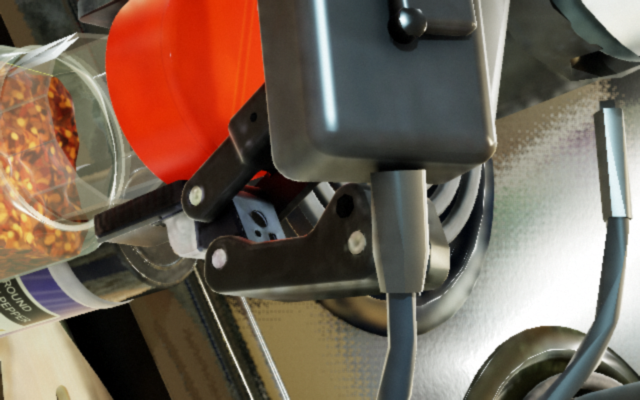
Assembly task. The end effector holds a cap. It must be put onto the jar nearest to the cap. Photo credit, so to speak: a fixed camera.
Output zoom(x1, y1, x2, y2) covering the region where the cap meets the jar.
zoom(0, 0, 320, 320)
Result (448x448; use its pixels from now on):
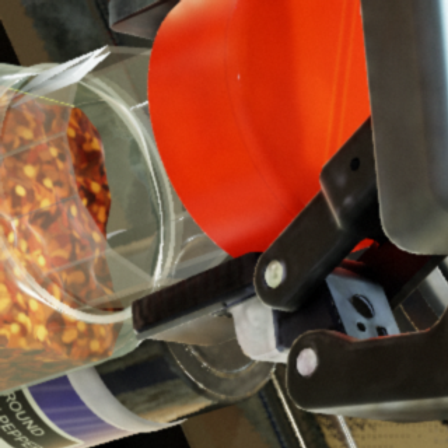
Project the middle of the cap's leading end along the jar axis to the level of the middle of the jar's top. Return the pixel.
(145, 169)
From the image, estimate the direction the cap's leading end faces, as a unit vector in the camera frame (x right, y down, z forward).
[-0.78, 0.24, 0.58]
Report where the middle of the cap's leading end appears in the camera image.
(251, 130)
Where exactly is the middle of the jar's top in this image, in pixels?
(154, 165)
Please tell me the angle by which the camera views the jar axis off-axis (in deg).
50
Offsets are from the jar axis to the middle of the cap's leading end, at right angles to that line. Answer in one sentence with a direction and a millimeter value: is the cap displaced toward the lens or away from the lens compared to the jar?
It is displaced 3.0 mm toward the lens.
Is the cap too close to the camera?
Yes.
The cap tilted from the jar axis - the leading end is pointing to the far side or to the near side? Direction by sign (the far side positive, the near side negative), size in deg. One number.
0
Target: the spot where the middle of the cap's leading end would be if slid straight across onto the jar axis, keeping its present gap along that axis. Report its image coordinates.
(260, 126)
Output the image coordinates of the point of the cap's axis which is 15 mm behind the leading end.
(310, 109)
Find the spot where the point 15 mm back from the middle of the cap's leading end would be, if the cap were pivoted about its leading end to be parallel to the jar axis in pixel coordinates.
(310, 109)
